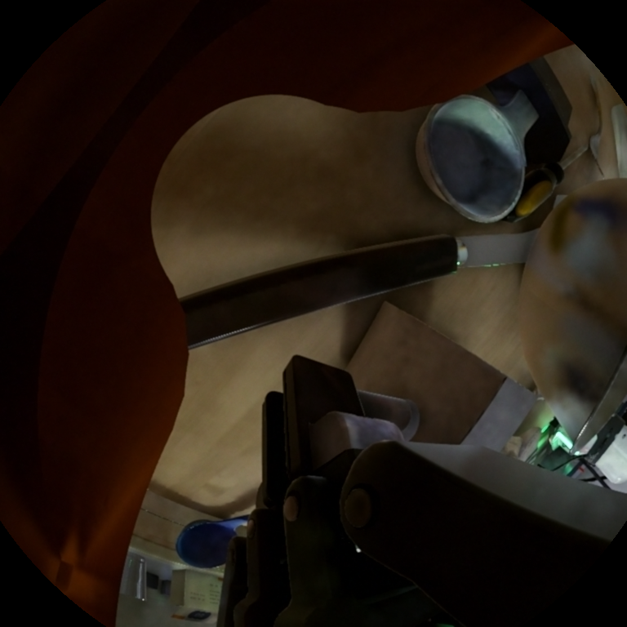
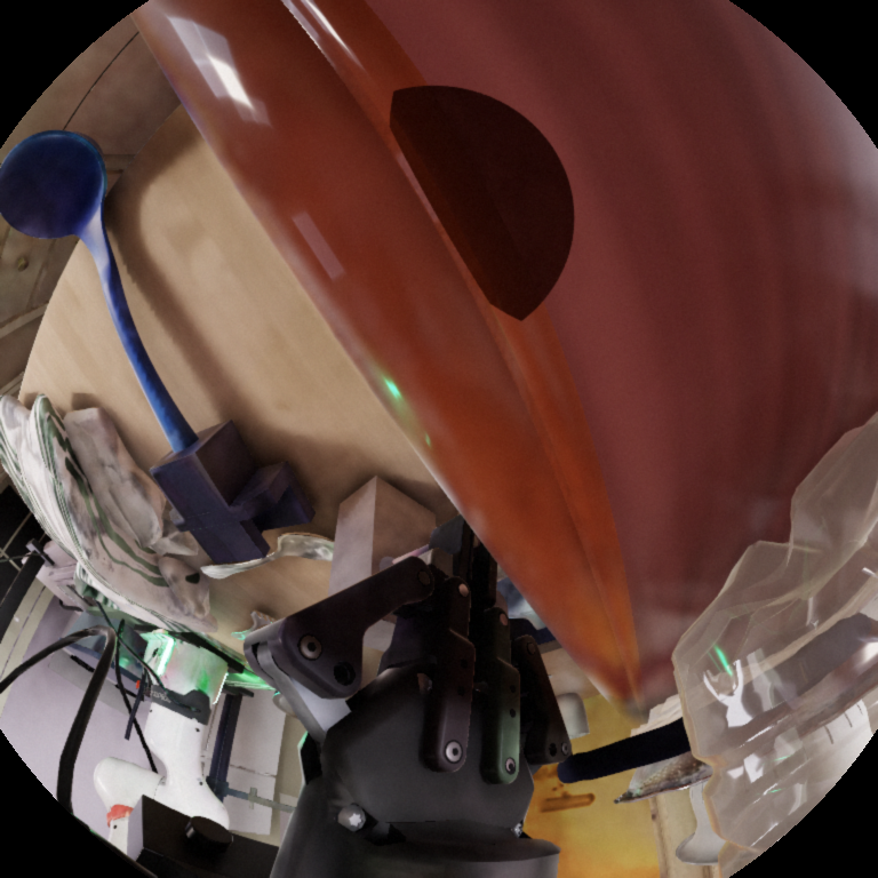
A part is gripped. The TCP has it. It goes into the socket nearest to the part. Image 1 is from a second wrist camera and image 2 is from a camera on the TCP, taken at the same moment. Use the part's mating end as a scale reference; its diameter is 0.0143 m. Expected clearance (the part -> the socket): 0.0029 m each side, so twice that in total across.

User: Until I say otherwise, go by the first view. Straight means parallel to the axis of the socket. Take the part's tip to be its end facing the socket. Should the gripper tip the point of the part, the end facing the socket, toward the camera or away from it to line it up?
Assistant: Toward the camera
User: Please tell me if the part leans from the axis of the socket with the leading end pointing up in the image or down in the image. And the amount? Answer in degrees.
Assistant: Up, 5°
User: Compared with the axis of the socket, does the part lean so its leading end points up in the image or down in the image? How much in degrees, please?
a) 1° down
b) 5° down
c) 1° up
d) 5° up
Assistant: d
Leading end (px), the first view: (398, 415)
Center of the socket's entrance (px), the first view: (401, 421)
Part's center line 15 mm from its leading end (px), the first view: (373, 412)
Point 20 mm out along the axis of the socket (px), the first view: (365, 412)
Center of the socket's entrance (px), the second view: (393, 573)
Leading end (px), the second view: (399, 571)
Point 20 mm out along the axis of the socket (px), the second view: (420, 559)
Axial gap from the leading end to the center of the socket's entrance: 2.4 mm
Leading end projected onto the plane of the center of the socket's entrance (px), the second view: (396, 573)
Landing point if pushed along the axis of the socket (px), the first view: (402, 416)
